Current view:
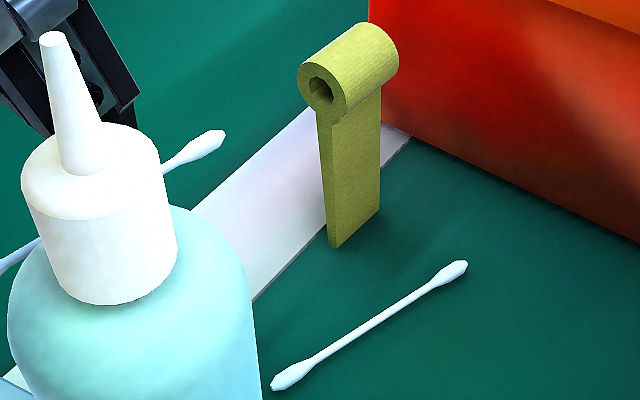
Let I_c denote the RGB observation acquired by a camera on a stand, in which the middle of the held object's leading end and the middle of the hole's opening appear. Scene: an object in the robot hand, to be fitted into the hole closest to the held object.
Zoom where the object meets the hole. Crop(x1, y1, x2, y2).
crop(130, 0, 430, 300)
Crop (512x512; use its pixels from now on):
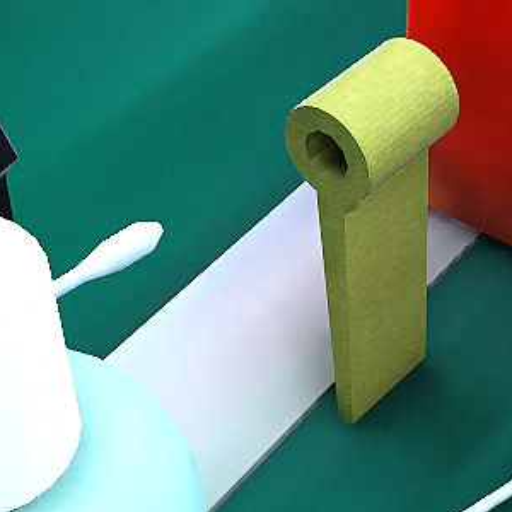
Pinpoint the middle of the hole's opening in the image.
(326,155)
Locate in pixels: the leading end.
(158,228)
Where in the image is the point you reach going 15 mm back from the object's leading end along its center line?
(80,275)
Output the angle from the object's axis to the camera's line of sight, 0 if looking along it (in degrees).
64.7 degrees
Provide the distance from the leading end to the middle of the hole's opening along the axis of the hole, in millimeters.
33.3 mm
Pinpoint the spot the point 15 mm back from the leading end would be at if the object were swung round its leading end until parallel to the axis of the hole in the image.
(86,281)
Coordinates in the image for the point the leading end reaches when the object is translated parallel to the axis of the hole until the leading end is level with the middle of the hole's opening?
(302,122)
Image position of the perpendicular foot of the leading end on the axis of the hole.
(184,263)
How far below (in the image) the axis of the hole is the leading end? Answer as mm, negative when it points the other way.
-6.7
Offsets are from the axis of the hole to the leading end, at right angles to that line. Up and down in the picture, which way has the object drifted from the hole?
Up
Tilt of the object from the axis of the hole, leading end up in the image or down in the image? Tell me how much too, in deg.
Down, 5.0 degrees
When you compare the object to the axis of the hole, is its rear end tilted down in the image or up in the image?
Up
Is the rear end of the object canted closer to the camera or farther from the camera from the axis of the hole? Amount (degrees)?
Farther, 2.8 degrees
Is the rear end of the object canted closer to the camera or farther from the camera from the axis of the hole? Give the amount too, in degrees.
Farther, 2.8 degrees
